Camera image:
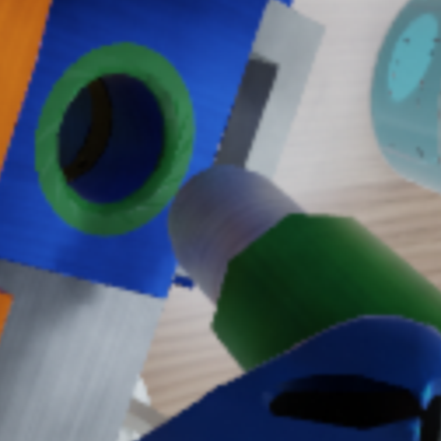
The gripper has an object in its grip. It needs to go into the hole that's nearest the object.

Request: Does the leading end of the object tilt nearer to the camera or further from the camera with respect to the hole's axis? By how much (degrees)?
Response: 8° further

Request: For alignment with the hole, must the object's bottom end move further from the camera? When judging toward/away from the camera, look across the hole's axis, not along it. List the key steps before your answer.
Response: Leading end at [213, 212], hole at [118, 142]
Gap along the axis ≈ 12.6 mm
Pushed straight in, it lands at [159, 191]
Its miss has a component of 54.6 px further from the camera
Scale that way ≈ 5.56 px/mm
Offset = 54.6 / 5.56 = 9.8 mm
Answer: no

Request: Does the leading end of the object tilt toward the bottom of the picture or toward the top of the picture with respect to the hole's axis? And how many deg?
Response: 14° up
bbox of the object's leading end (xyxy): [163, 162, 261, 260]
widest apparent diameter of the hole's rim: 143 px
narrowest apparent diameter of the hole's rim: 114 px
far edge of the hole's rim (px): [170, 161]
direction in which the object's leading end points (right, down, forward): [-0.45, -0.52, 0.73]
